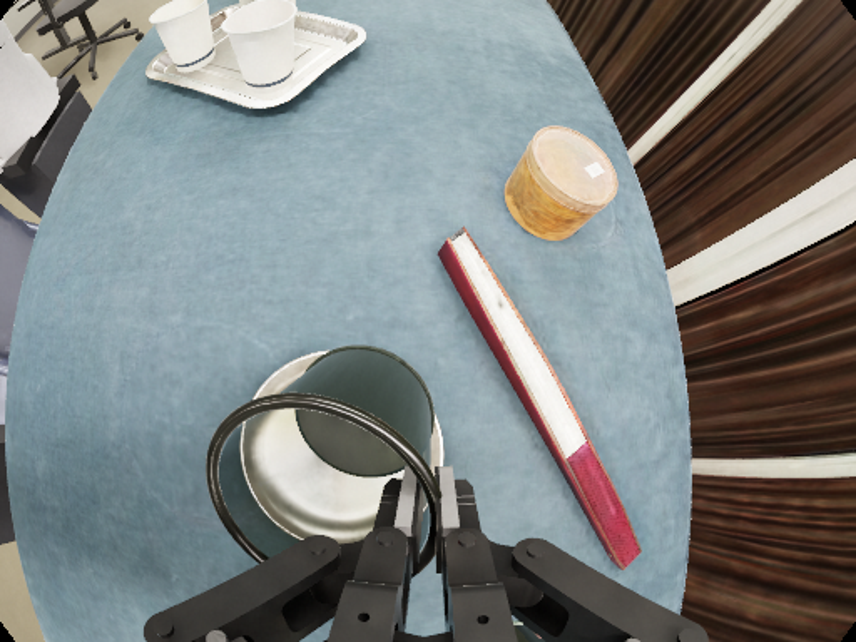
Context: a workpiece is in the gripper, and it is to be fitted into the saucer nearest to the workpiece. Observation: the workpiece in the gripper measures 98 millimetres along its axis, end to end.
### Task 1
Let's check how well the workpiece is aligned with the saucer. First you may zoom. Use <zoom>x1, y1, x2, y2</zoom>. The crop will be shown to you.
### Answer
<zoom>100, 132, 610, 642</zoom>
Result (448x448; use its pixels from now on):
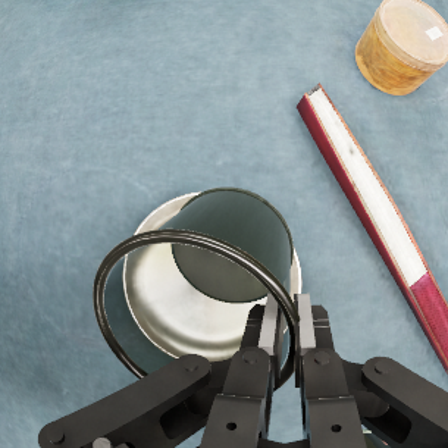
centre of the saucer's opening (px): (210,282)
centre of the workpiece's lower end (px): (230,247)
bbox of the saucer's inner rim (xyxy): [126, 194, 297, 365]
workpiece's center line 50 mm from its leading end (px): (211,282)
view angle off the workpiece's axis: 26 degrees
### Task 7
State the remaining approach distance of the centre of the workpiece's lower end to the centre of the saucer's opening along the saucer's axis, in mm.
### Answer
Can't tell exactly when looking along the axis: probably 22 to 48 mm. A look from the side would settle it.
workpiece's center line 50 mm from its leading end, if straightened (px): (230,247)
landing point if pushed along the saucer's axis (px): (230,248)
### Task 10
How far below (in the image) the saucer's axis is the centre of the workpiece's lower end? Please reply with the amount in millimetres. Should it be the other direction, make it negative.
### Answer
-27.1
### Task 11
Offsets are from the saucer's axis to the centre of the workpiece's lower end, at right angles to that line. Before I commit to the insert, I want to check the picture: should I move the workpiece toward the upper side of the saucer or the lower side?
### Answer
Move it toward the lower side in the picture.
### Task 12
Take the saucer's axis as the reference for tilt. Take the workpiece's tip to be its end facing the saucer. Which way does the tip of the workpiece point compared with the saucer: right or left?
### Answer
Right
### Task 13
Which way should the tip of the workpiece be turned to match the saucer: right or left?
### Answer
Left
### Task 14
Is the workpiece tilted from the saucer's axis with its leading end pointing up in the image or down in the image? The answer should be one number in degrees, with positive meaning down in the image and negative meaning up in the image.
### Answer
-23
